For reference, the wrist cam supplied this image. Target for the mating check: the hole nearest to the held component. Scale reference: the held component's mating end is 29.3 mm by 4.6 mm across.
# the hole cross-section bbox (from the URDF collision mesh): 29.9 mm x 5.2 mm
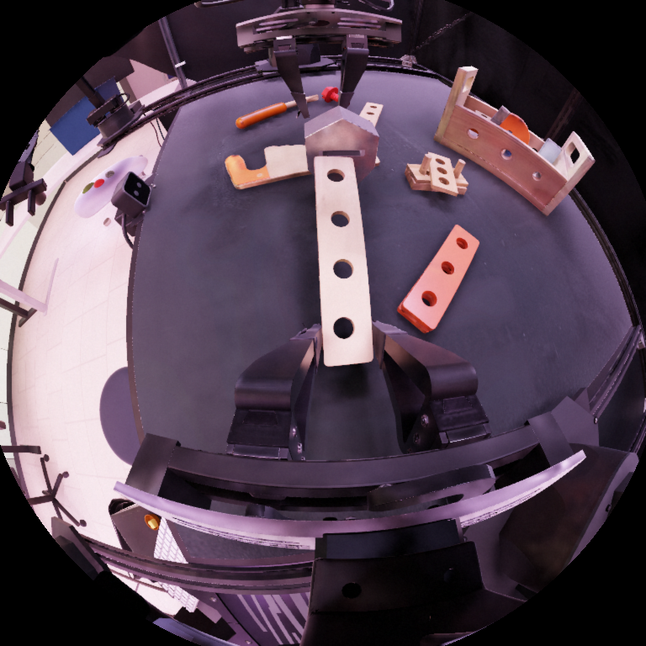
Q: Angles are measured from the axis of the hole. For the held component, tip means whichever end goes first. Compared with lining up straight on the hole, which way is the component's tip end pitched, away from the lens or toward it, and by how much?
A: Toward the lens, 12°

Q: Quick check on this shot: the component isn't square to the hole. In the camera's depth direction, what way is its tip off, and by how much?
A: Toward the camera, 12°

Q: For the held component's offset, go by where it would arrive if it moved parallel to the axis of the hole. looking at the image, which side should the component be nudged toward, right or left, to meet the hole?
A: right

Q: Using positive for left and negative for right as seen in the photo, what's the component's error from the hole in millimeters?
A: +7.4 mm

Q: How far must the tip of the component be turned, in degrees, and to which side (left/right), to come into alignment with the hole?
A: 3 degrees, left

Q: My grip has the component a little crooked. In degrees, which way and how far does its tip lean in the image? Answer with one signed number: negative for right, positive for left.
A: -3°

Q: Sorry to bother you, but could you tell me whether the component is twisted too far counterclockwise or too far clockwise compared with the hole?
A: Clockwise

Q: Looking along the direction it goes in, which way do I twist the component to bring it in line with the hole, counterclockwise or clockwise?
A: Twist it 5° counterclockwise.

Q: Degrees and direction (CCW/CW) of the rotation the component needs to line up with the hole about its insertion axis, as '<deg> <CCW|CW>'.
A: 5 CCW
